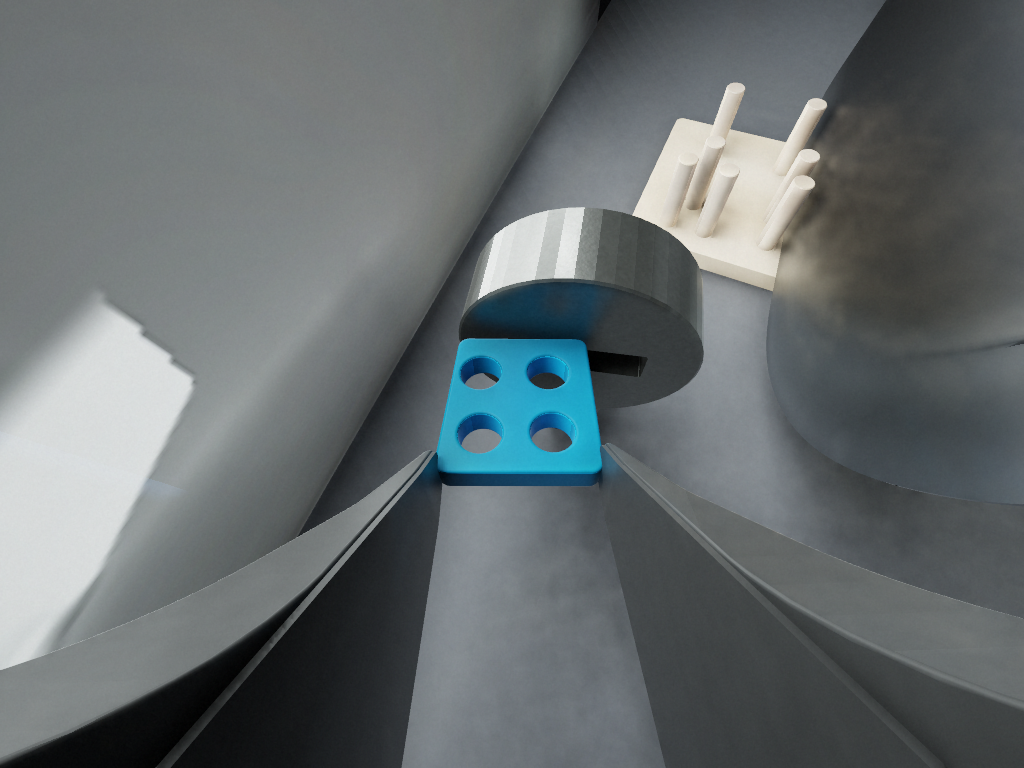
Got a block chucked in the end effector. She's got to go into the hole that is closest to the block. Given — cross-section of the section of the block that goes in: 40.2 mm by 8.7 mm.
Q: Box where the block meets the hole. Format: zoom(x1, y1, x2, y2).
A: zoom(320, 110, 710, 500)
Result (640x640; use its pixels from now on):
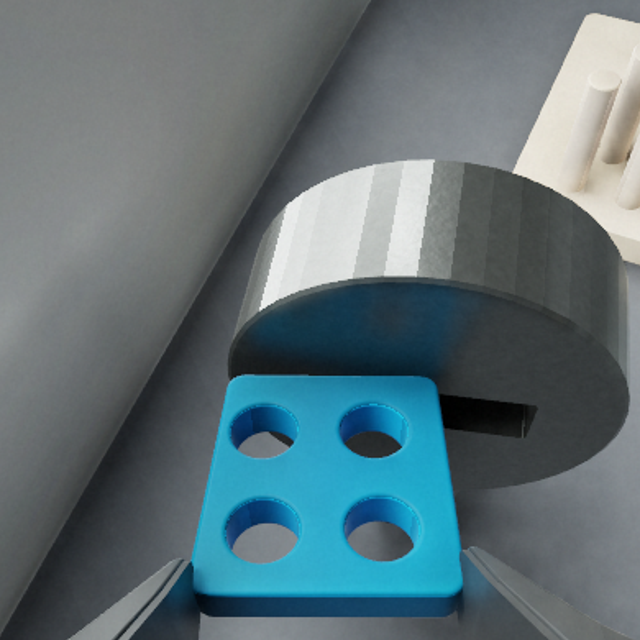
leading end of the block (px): x=330, y=388
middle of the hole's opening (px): x=417, y=408
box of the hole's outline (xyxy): [305, 377, 538, 438]
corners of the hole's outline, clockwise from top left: x=305, y=377, x=538, y=405, x=525, y=438, x=310, y=411
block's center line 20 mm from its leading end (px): x=330, y=474
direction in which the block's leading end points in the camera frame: [0.02, -0.81, 0.59]
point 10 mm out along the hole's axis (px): x=411, y=453
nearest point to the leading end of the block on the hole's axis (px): x=415, y=421
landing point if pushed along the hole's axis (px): x=333, y=375
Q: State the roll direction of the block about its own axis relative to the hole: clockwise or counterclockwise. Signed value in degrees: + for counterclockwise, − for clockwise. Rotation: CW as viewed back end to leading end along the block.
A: -1
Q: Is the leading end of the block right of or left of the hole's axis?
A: left
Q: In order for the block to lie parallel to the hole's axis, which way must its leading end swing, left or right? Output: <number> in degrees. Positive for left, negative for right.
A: -9
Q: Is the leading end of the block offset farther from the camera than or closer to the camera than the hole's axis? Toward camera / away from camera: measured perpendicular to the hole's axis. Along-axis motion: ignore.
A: closer
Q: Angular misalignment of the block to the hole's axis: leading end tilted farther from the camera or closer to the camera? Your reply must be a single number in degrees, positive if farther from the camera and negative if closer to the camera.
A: 10
